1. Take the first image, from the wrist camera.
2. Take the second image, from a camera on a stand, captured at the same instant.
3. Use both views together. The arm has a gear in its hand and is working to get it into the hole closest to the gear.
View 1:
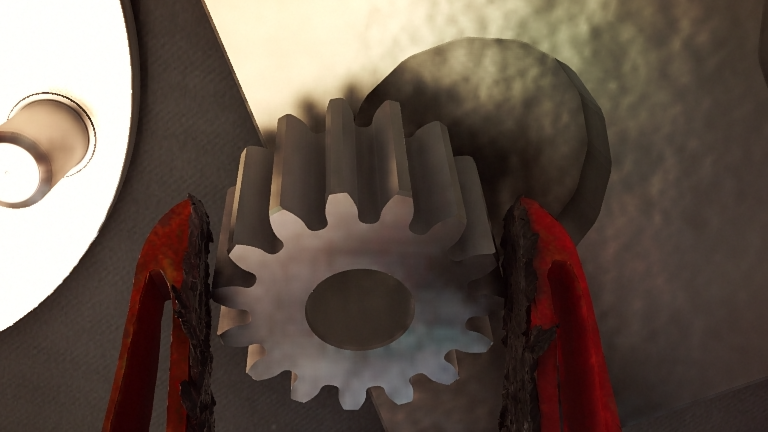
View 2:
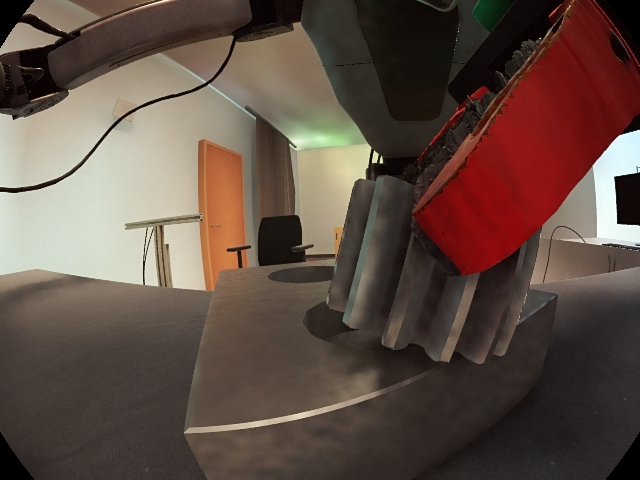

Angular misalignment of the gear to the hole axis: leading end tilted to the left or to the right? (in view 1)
right

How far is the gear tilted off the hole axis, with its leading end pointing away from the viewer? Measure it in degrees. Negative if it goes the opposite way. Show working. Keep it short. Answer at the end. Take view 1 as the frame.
Leading end at [355, 208]
20 mm back along its center line: [359, 287]
If it were straight, that would be at [359, 254]
The difference has a component of 33.4 px away from the viewer
At about 6.31 px/mm, that's 33.4 / 6.31 = 5.3 mm
Its back end leans asin(5.3 / 20) = 15° that way, so its leading end points toward the viewer
Answer: -15

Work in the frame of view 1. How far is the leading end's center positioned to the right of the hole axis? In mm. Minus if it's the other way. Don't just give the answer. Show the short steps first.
Leading end at [355, 208], hole at [477, 173]
Gap along the axis ≈ 6.1 mm
Pushed straight in, it lands at [354, 196]
Its miss has a component of 124.3 px to the left
Scale that way ≈ 5.8 px/mm
Offset = 124.3 / 5.8 = 21.4 mm
Answer: -21.4
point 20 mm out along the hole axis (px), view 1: [498, 212]
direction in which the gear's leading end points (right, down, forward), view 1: [-0.05, -0.59, 0.81]
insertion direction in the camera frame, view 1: [-0.06, -0.34, 0.94]
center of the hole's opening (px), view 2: [380, 313]
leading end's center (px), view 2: [418, 318]
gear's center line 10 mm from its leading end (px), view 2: [431, 275]
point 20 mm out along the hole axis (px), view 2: [379, 247]
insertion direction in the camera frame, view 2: [0.06, 1.00, 0.07]
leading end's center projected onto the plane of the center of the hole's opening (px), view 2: [416, 342]

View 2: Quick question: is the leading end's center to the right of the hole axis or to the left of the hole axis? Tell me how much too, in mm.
right, 9.7 mm

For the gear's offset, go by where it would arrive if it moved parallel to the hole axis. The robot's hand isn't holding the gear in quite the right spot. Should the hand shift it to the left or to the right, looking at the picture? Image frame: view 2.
It should shift it to the left.
